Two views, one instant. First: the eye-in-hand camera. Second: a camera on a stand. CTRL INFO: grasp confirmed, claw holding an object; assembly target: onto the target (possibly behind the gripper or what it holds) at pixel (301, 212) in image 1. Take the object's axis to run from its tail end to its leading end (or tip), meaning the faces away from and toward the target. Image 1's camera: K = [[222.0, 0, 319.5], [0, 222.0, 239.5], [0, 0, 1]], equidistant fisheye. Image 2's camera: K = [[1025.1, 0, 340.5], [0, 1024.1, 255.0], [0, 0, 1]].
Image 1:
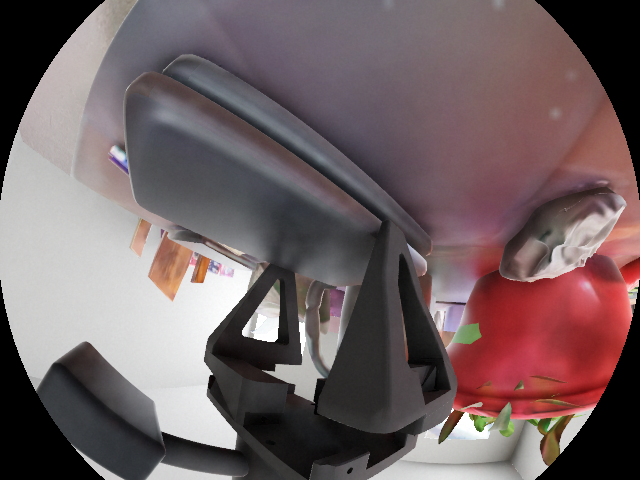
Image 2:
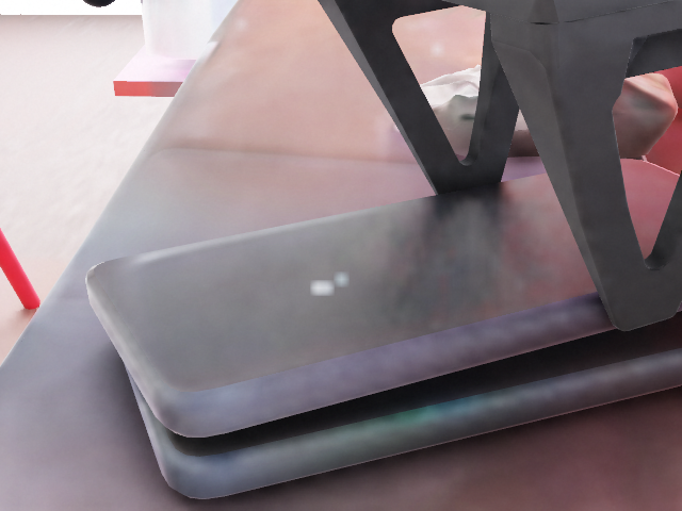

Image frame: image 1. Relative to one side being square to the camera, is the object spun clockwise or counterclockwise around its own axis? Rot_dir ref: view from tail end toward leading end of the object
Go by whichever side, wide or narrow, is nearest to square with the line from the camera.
Clockwise
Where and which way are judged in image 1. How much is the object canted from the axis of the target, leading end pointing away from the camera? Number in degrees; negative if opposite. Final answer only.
7
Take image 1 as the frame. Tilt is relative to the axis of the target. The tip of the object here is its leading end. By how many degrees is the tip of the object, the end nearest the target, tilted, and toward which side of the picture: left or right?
2° to the left
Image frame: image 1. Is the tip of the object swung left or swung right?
It's swung left.
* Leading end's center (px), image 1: (285, 223)
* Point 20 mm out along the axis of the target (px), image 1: (292, 249)
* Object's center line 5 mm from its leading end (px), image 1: (283, 231)
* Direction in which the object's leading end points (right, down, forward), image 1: [0.13, -0.90, 0.42]
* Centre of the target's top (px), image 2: (456, 303)
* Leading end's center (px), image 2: (444, 289)
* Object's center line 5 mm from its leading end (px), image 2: (443, 271)
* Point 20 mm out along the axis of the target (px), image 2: (459, 234)
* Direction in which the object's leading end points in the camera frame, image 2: [0.08, 0.92, 0.38]
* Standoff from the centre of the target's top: 8 mm
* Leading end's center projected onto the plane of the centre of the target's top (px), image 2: (443, 315)
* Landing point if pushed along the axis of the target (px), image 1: (289, 209)
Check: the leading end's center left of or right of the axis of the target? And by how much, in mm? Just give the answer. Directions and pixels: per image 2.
Left, 3 mm
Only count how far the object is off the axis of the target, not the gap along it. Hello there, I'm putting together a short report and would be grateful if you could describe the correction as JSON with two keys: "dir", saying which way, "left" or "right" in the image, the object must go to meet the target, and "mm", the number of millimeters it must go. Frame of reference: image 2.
{"dir": "right", "mm": 3}
